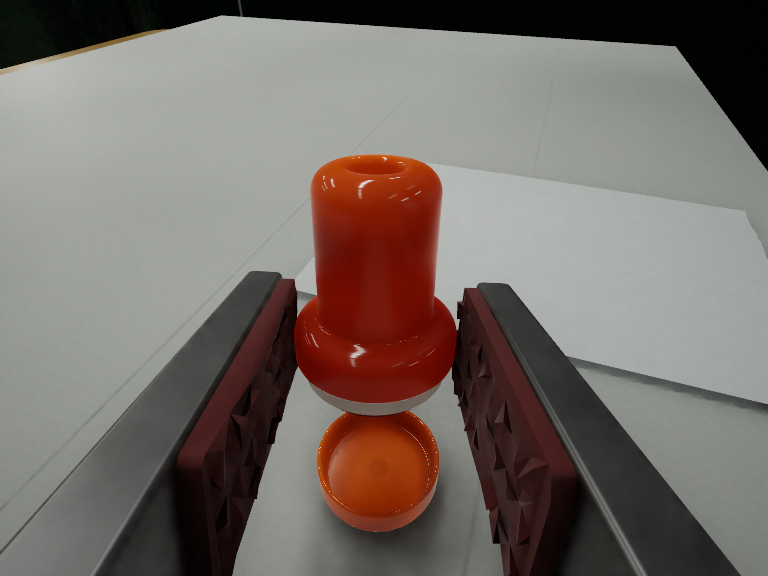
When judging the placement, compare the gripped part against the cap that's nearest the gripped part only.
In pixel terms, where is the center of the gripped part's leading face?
(375, 373)

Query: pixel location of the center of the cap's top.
(378, 454)

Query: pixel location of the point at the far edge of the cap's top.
(377, 402)

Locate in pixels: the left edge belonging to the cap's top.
(316, 455)

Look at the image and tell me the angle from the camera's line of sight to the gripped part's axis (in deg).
49

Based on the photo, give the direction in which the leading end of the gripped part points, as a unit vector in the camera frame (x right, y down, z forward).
[-0.01, 0.87, 0.50]

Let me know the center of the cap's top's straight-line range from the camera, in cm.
9.8 cm

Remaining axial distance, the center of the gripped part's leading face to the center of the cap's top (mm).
25.2 mm

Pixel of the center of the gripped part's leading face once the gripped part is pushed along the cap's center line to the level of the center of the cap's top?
(376, 452)

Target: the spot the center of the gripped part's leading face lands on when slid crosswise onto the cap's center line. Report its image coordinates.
(377, 375)

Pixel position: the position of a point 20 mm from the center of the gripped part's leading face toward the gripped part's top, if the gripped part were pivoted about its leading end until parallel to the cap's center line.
(374, 282)

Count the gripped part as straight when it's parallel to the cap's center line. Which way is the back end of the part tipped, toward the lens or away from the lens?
Away from the lens

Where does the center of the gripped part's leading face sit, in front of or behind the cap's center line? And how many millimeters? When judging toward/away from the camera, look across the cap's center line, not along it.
0.4 mm behind

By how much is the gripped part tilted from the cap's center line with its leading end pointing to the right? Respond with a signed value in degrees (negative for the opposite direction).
-1

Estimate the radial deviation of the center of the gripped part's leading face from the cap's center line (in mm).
0.5
